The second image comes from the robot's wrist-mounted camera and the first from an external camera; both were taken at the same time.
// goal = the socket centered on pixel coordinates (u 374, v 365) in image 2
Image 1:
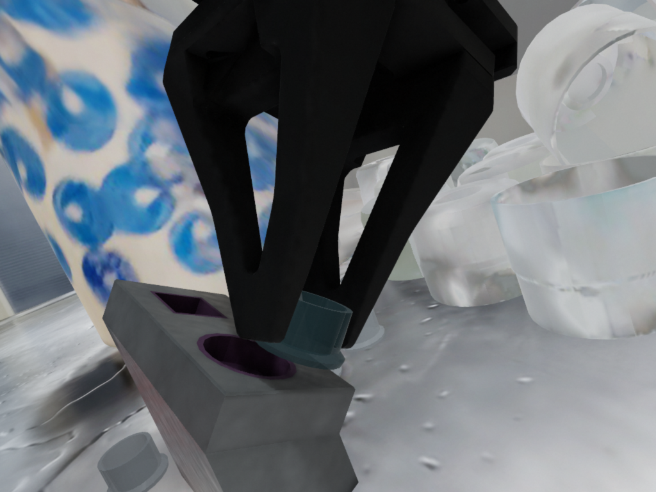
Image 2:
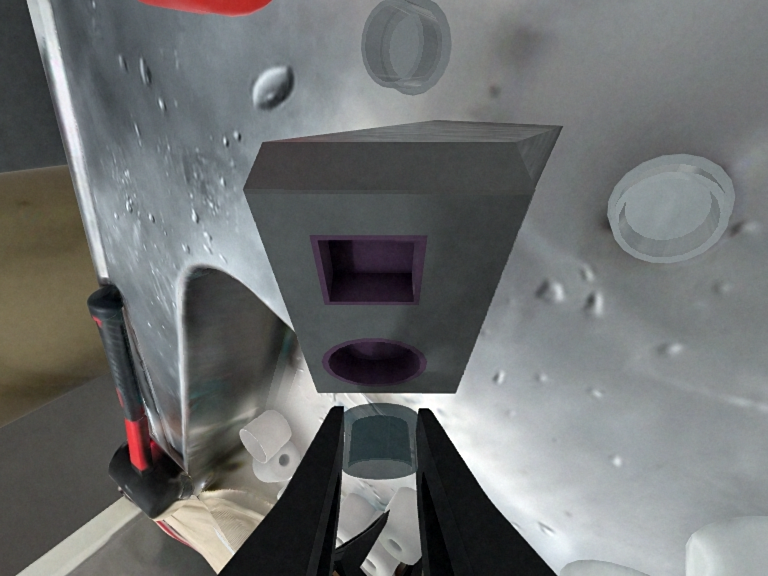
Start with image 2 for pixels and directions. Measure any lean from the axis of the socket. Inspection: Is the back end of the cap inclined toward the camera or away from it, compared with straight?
The back end is inclined 3° toward the camera.
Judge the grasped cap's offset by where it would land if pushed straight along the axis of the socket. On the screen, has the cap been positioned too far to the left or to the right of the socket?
It has been positioned too far to the right.
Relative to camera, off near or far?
Far
